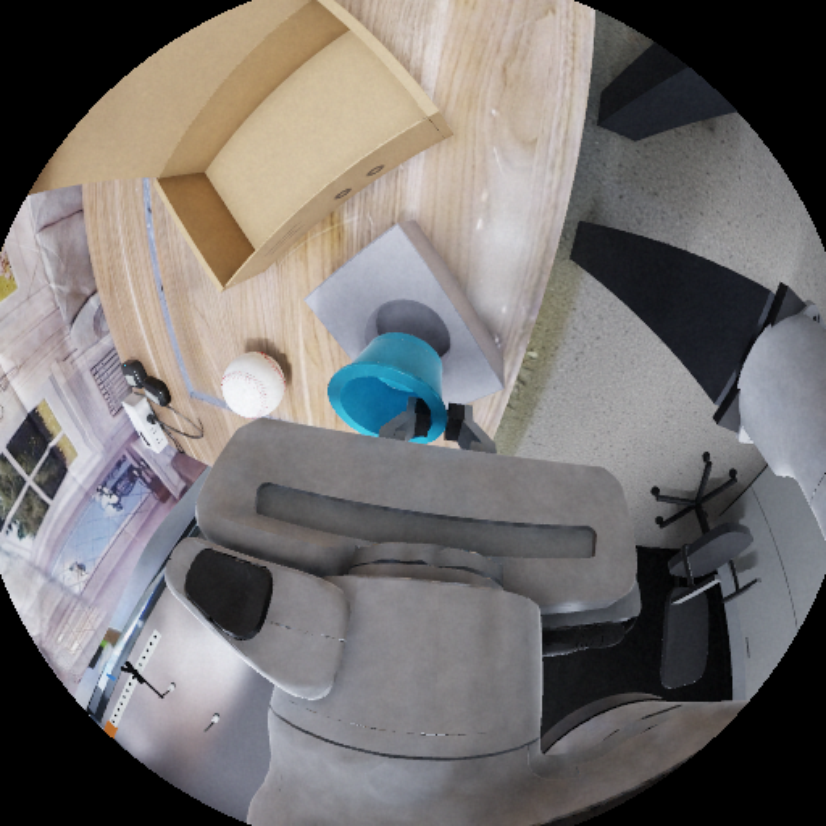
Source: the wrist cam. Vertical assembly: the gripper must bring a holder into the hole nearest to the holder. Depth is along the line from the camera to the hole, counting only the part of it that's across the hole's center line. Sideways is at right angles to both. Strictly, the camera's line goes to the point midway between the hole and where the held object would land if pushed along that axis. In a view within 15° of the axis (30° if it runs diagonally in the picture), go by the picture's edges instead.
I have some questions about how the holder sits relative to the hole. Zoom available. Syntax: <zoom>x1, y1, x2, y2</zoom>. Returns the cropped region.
<zoom>330, 230, 500, 400</zoom>
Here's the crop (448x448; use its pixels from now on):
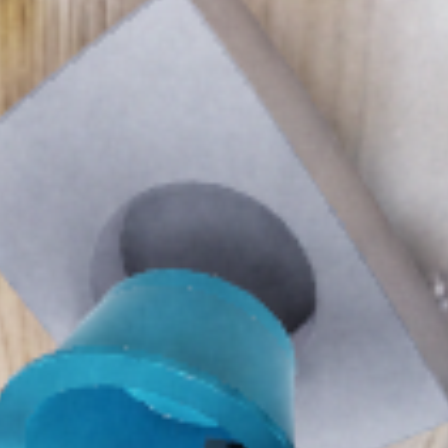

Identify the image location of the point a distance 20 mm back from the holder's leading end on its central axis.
[170, 407]

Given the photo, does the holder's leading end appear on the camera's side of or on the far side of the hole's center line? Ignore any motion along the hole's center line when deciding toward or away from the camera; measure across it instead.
Far side

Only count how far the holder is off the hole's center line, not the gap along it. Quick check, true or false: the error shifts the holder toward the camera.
False

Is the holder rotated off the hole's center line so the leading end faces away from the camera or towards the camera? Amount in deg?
12° towards

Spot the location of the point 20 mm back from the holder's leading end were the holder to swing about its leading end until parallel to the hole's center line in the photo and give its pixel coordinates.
[170, 393]

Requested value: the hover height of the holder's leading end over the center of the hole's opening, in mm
20

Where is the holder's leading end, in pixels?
[192, 352]

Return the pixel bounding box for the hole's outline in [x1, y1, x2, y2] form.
[90, 181, 316, 392]

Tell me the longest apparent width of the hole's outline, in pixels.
234

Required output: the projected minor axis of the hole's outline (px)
202

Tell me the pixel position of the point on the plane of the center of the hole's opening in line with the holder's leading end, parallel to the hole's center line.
[211, 319]

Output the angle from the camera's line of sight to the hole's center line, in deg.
30

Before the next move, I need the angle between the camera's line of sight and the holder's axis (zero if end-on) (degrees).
46
